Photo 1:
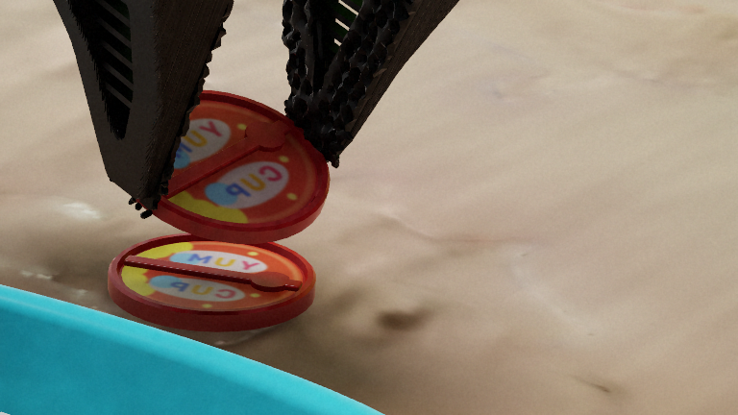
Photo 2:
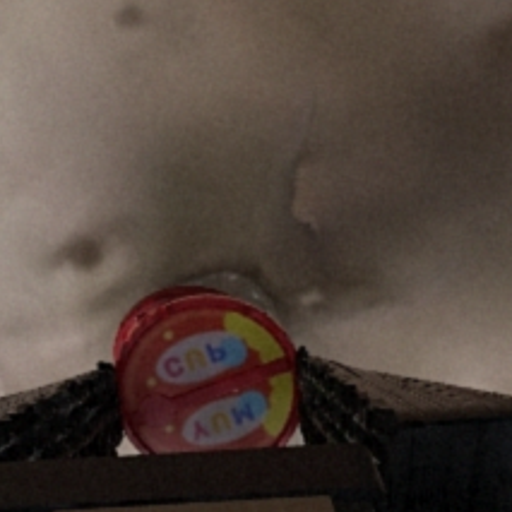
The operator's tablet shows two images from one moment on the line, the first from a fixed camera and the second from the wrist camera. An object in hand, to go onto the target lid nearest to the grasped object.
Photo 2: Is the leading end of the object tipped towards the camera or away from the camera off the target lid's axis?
Away
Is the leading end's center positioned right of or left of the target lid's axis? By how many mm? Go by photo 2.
6 mm right
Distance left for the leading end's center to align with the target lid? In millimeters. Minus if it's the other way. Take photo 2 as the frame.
+6
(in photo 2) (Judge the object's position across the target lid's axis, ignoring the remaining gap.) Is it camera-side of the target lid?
Yes.
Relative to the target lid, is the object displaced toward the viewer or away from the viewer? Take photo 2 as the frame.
Toward the viewer
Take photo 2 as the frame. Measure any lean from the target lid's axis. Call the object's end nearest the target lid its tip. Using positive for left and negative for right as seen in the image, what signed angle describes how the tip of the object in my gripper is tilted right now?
-2°
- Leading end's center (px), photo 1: (220, 170)
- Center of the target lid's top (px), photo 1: (212, 270)
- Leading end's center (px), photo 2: (209, 387)
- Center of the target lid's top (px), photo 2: (190, 360)
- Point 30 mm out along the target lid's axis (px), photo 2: (185, 423)
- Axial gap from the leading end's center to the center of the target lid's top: 32 mm
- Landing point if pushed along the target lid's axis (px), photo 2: (211, 323)
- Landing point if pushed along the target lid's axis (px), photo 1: (216, 296)
